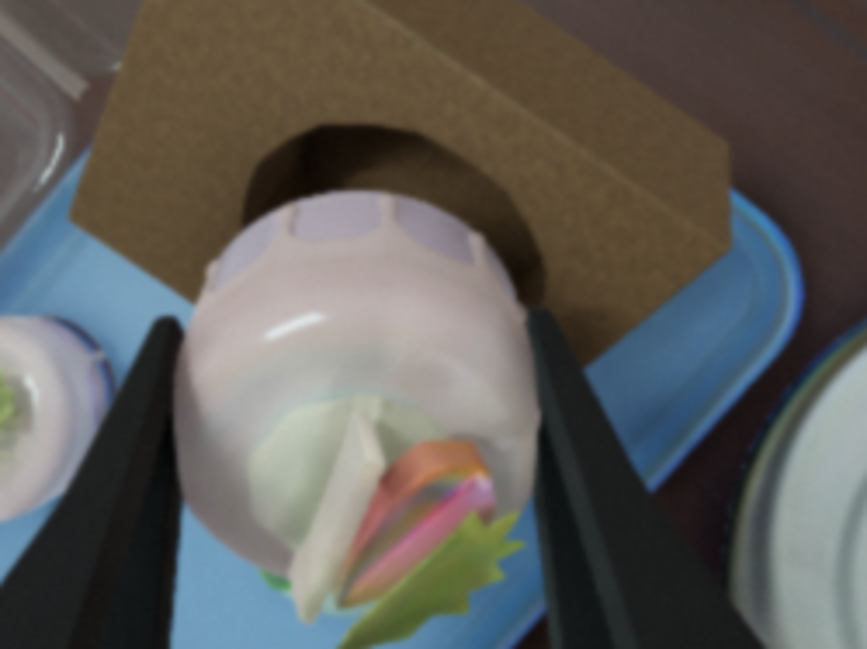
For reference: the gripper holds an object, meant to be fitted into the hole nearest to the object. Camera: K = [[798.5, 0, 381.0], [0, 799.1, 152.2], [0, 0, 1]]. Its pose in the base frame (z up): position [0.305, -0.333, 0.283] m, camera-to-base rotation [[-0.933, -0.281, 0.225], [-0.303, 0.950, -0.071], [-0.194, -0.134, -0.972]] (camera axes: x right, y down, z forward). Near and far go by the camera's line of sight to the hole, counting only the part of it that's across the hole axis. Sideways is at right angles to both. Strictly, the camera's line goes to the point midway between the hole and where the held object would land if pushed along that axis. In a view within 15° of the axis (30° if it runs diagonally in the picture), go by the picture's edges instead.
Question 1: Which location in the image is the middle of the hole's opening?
(385, 263)

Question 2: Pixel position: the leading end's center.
(359, 334)

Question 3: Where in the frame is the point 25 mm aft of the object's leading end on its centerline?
(358, 420)

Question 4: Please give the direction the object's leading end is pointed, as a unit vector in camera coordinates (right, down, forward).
[-0.02, -0.40, 0.92]

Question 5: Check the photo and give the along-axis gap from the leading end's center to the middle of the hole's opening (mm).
14.4

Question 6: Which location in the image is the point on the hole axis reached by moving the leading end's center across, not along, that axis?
(361, 307)

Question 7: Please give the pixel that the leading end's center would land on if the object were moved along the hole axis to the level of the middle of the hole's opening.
(382, 290)

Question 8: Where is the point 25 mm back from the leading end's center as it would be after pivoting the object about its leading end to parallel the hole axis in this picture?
(309, 429)

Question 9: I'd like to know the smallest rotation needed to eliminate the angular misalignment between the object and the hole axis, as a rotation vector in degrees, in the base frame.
[-11, 15, -12]

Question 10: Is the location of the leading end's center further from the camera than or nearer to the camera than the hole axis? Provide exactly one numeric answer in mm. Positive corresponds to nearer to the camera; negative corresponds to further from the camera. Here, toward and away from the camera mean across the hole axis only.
-7.5

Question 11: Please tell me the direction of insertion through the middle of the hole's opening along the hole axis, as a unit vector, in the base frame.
[0.01, -0.64, -0.77]

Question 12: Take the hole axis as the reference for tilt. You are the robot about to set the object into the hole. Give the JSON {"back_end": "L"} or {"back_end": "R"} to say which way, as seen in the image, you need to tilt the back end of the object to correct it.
{"back_end": "L"}

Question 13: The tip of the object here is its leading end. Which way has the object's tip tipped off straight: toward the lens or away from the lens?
Away from the lens, by 16°.

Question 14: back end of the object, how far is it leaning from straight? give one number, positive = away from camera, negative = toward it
-16°

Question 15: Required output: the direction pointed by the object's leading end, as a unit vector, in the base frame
[0.33, -0.44, -0.83]
